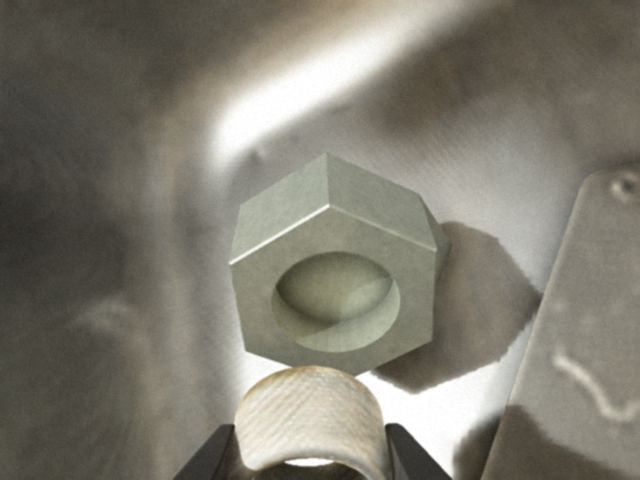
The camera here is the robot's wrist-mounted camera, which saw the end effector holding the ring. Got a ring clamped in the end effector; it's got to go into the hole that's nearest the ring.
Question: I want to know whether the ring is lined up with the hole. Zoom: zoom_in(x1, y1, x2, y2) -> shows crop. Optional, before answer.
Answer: zoom_in(160, 130, 510, 480)
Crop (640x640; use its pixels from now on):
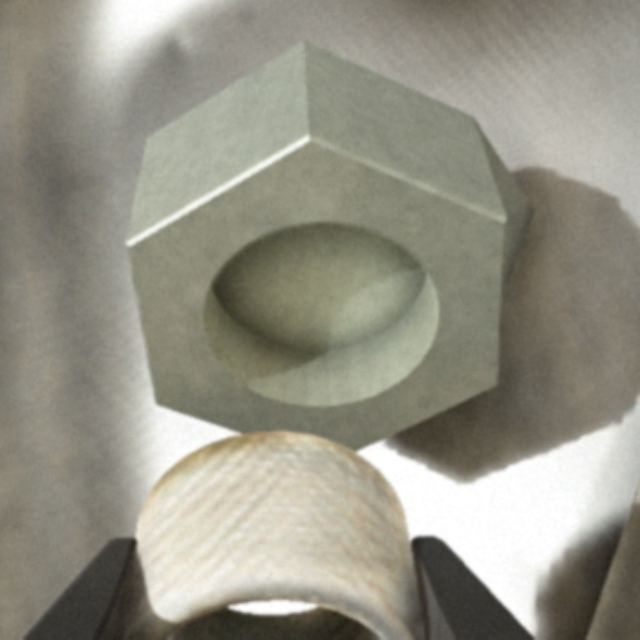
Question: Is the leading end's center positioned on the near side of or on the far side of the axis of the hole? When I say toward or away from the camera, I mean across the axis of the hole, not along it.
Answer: Far side
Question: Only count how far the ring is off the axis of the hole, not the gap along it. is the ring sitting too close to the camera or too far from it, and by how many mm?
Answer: too far from the camera, 1 mm
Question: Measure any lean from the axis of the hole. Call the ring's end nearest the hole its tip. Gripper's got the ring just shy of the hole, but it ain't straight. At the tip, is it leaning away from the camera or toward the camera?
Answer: Away
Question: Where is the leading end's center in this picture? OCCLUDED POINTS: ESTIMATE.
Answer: [272, 534]
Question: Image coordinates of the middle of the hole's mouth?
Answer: [321, 319]
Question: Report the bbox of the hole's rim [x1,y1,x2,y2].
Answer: [203, 222, 438, 406]
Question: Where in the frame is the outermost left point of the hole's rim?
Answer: [203, 322]
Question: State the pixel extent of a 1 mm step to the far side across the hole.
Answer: 5.7
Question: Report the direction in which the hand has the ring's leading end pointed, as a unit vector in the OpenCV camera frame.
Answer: [-0.02, -0.46, 0.89]
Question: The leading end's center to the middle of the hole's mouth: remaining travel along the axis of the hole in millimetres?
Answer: 36 mm
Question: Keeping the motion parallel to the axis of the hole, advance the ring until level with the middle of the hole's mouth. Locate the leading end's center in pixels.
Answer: [273, 325]
